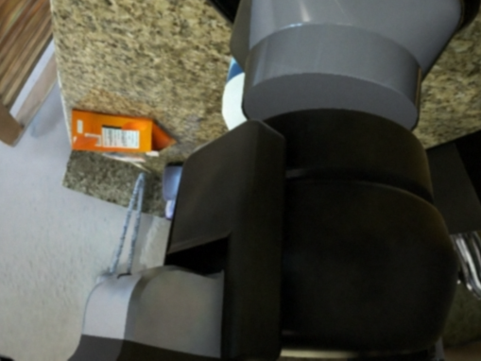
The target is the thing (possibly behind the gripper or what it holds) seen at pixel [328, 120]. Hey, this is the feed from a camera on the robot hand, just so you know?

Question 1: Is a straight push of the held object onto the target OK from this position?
No. Tilt the held object's tail end 4° to the left and 14° further from the camera, pivoting on its leading end. Shift the held object 0.7 mm to the left and 6.0 mm nearer to the camera. Then push it straight on.
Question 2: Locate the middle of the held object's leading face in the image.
[326, 170]
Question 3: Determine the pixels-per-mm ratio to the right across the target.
4.3
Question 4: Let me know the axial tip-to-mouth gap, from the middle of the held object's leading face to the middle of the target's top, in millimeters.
10.2 mm
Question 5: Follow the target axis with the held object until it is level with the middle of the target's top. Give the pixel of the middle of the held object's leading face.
[330, 131]
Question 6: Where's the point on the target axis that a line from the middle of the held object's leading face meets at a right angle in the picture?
[324, 162]
